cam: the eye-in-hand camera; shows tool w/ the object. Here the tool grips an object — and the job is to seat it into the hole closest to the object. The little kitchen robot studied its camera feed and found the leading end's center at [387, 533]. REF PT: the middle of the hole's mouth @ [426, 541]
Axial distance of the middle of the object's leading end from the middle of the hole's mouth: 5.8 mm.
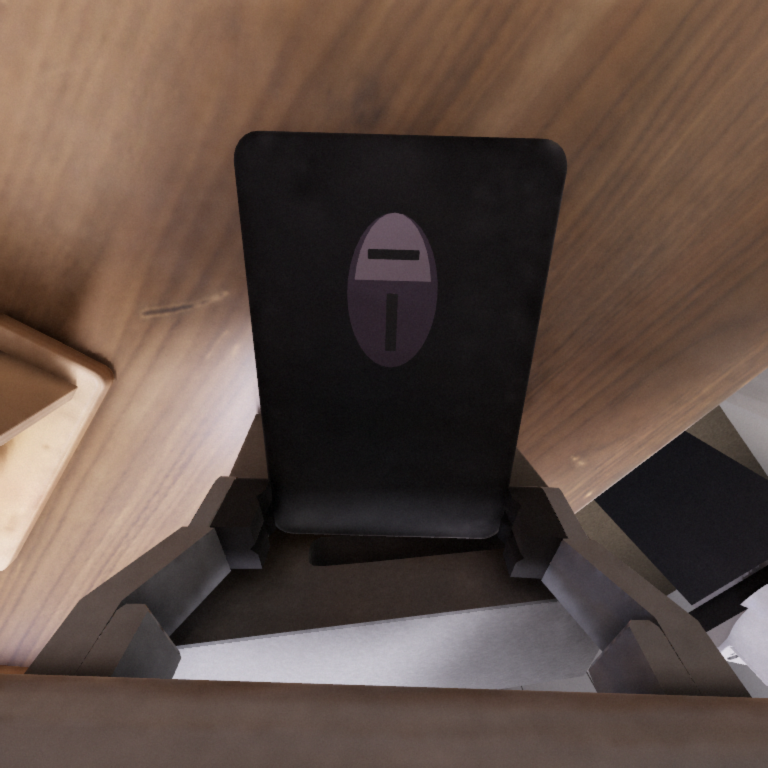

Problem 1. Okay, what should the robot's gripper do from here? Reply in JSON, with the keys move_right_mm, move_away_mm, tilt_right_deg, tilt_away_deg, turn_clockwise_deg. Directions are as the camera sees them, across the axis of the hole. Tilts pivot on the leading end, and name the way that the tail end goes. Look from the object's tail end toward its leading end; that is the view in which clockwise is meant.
{"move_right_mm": 12.1, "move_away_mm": 3.5, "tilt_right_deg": 1, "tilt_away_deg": -6, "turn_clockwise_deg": -8}
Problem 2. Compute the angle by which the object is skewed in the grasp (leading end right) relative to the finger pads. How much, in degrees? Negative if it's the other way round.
0.4
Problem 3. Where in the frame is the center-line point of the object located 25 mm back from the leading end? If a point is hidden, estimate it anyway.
[389, 461]
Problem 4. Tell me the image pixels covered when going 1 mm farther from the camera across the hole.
2.8
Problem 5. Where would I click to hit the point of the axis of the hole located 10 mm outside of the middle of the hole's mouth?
[428, 518]
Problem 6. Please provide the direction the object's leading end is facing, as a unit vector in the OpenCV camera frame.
[-0.02, 0.94, 0.34]
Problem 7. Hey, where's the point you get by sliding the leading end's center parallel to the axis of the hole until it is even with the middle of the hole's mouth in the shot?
[386, 546]
